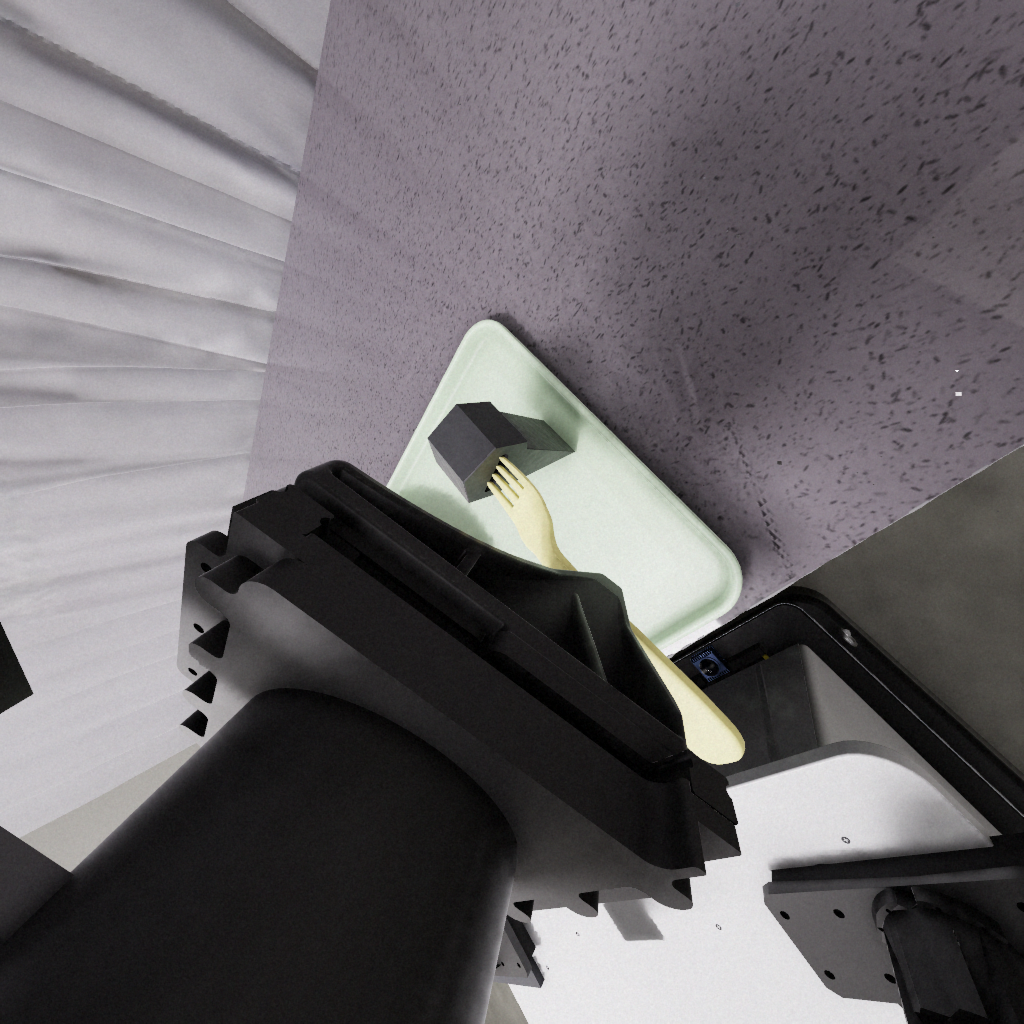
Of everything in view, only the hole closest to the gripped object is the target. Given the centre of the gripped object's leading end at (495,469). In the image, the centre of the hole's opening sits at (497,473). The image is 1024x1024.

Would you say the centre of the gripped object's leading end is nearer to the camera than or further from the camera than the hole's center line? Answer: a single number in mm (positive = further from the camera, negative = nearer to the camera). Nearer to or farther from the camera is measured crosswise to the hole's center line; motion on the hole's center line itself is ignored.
-6.7
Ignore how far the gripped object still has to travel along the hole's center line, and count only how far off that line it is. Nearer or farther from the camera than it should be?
nearer
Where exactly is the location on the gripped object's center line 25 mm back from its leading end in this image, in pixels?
(524,503)
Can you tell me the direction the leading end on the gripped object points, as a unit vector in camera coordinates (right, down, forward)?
[-0.62, -0.72, 0.33]
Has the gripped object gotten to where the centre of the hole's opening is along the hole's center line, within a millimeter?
yes
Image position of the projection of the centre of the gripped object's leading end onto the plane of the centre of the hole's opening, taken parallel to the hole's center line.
(494,469)
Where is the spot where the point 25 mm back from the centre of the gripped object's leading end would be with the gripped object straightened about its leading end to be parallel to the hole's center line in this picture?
(524,503)
